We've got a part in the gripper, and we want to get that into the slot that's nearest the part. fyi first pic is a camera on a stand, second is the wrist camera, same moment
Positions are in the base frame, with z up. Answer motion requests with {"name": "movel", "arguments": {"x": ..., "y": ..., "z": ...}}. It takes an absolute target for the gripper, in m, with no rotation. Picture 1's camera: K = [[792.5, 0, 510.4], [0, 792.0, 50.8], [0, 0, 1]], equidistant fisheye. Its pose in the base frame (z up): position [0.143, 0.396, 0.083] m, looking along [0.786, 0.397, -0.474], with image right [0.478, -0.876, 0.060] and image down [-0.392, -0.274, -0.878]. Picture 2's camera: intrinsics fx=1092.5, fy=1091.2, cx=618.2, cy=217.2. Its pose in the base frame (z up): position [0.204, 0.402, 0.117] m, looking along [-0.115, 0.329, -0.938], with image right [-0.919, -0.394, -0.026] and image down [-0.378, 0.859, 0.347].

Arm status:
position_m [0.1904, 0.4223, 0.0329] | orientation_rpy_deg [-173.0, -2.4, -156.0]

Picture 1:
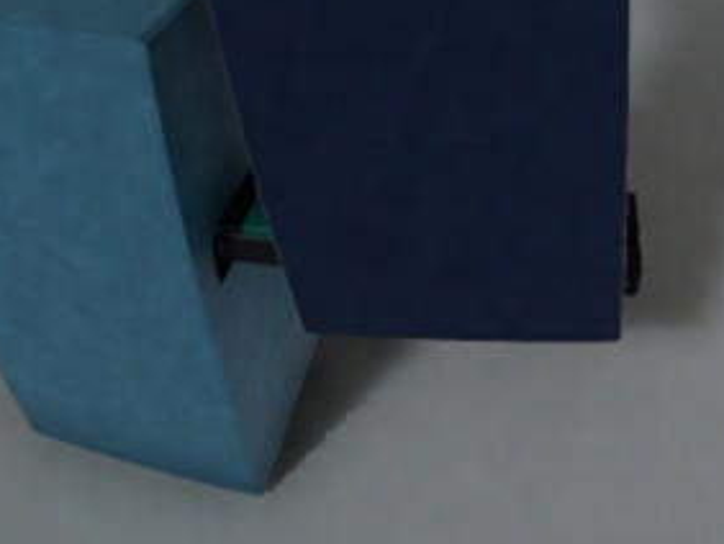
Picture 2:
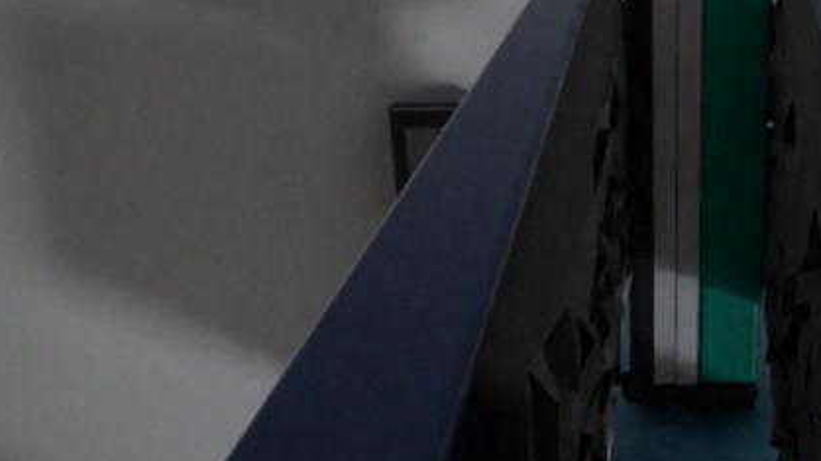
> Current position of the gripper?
[0.1904, 0.4223, 0.0329]
